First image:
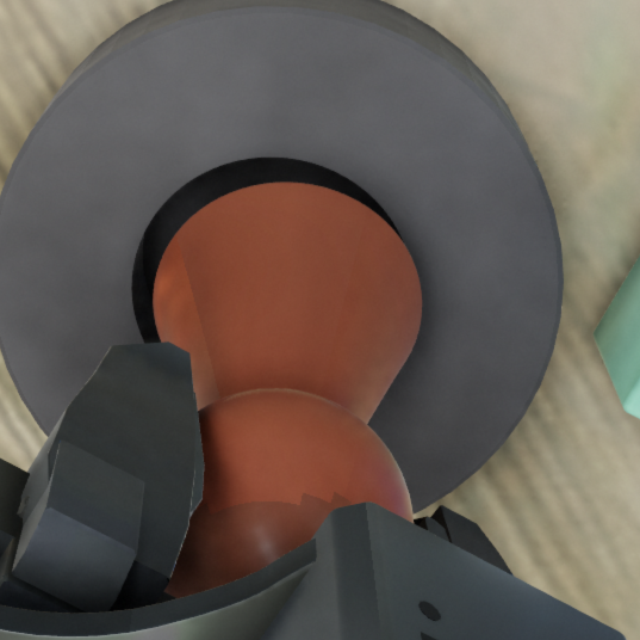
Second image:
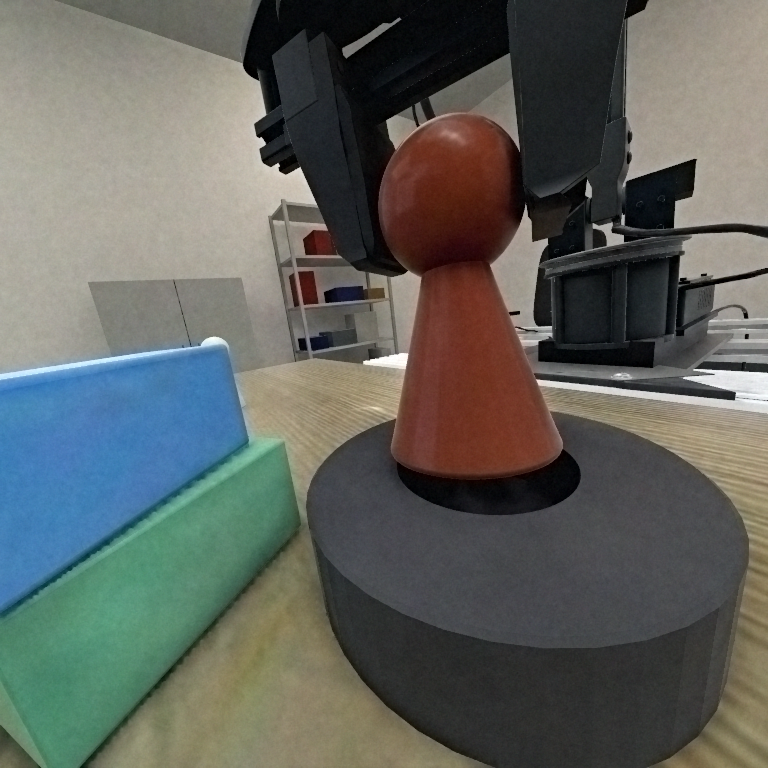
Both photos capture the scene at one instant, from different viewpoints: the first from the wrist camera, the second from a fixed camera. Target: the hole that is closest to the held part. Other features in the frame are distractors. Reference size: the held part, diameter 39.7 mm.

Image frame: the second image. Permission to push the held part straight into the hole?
No. Tilt the held part's tail end 6° nearer to the camera, pivoting on its leading end. Move the held part 2.2 mm to the right and 1.1 mm further from the camera. Then guide it straight in.
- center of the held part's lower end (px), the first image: x=286, y=301
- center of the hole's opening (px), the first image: x=271, y=292
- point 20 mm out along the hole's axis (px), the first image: x=267, y=343
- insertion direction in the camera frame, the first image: [0.08, -0.31, 0.95]
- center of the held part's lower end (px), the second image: x=470, y=446
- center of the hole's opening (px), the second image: x=480, y=459
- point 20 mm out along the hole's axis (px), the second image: x=476, y=383
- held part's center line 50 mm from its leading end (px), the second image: x=451, y=237
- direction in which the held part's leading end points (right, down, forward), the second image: [0.12, 0.99, 0.11]
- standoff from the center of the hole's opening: 4.2 mm
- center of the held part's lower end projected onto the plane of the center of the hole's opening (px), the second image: x=471, y=461
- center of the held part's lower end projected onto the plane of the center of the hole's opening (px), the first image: x=287, y=291
